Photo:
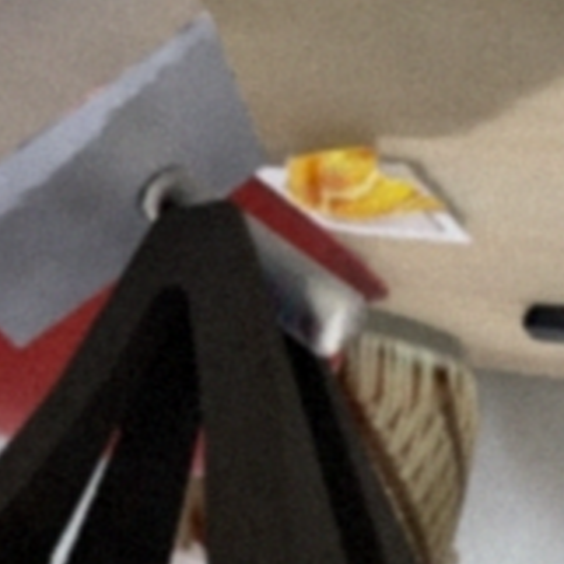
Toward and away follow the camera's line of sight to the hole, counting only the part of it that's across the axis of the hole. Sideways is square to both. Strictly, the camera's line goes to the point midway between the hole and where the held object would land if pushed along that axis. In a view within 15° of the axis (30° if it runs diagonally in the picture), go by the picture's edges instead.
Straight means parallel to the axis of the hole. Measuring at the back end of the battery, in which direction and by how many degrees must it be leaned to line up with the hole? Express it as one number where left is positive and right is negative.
+8°
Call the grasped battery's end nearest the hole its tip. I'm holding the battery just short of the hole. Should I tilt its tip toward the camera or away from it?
Toward the camera.
